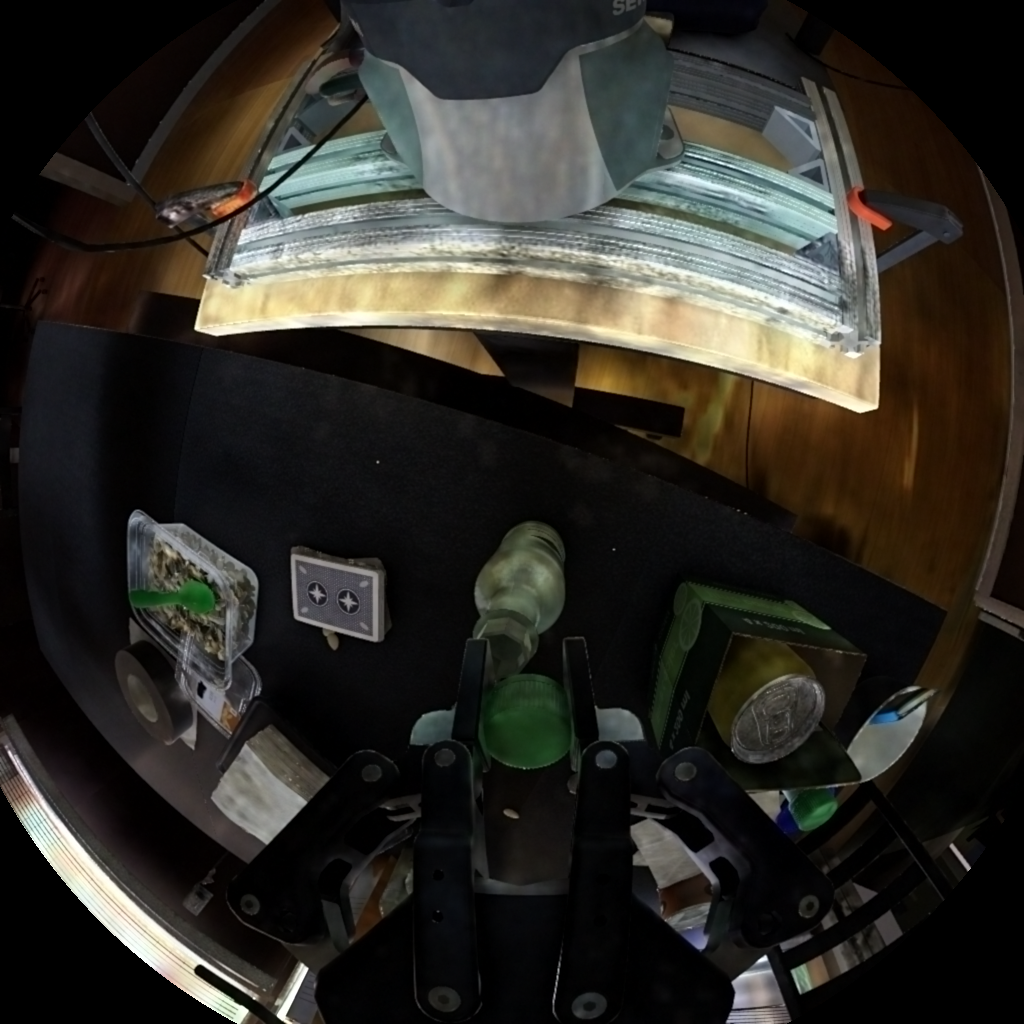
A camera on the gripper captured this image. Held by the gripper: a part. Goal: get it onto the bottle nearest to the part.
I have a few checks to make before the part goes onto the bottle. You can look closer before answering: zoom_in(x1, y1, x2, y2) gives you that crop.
zoom_in(420, 600, 620, 800)
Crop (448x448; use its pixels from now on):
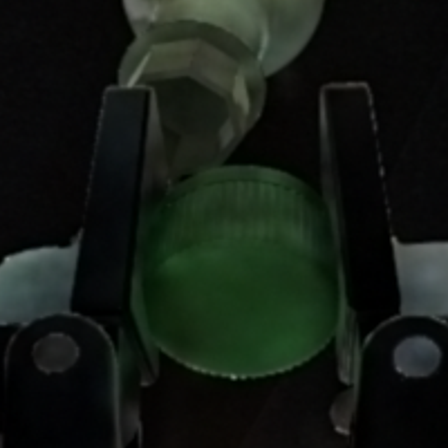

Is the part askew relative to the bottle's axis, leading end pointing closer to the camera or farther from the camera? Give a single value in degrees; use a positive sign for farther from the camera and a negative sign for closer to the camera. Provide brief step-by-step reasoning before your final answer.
Leading end at (243, 240)
10 mm back along its center line: (241, 286)
If it were straight, that would be at (236, 283)
The difference has a component of 1.5 px farther from the camera
At about 5.77 px/mm, that's 1.5 / 5.77 = 0.3 mm
Its tail end leans asin(0.3 / 10) = 2° that way, so its leading end points closer to the camera
So: -2

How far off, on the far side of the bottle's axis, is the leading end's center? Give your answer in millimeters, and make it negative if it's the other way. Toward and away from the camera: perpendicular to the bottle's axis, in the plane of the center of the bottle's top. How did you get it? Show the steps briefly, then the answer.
Leading end at (243, 240), bottle at (178, 123)
Gap along the axis ≈ 25.0 mm
Pushed straight on, it lands at (256, 152)
Its miss has a component of 11.1 px farther from the camera
Scale that way ≈ 5.19 px/mm
Offset = 11.1 / 5.19 = 2.1 mm
So: 2.1

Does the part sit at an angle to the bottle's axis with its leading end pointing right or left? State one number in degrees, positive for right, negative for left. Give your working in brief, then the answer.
Leading end at (243, 240)
10 mm back along its center line: (241, 286)
If it were straight, that would be at (236, 283)
The difference has a component of 5.6 px right
At about 7.71 px/mm, that's 5.6 / 7.71 = 0.7 mm
Its tail end leans asin(0.7 / 10) = 4° that way, so its leading end points left
So: -4
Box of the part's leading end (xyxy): [150, 164, 337, 306]
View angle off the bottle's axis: 30 degrees
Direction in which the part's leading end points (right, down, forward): [0.06, -0.18, 0.98]
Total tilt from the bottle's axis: 4 degrees
